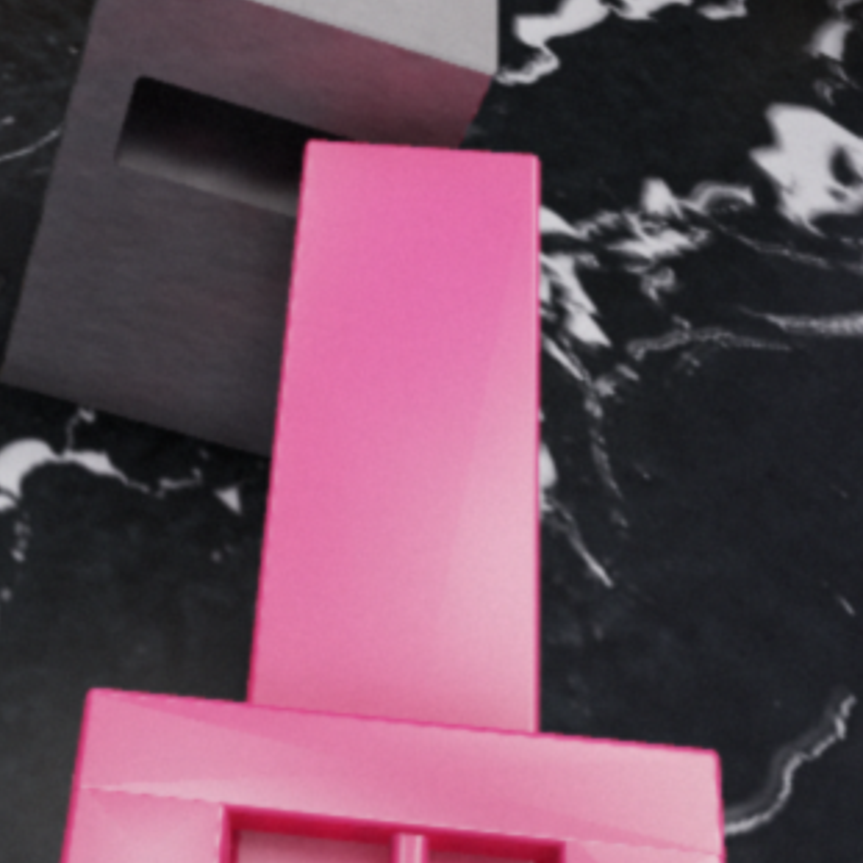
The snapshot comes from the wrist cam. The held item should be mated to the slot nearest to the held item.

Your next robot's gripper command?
Swing the held item's tail end 12 degrees toward the viewer, pivoting on its leading end. Roll it 16 degrees clockwise, as seen from its tail end. Shift the held item 0.0189 m to the left and 0.0039 m away from the viewer. Then push it straight in.
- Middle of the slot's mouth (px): (249, 157)
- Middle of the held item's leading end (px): (418, 170)
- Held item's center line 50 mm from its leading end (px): (396, 588)
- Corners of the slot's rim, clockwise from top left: (137, 73), (392, 151), (353, 234), (111, 162)
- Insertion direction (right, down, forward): [0.13, -0.72, 0.68]
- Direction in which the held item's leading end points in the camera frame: [0.12, -0.84, 0.52]
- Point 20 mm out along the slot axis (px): (228, 275)
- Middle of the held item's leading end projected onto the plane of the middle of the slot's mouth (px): (420, 147)
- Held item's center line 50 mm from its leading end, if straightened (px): (398, 528)
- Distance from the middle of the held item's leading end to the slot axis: 0.0193 m
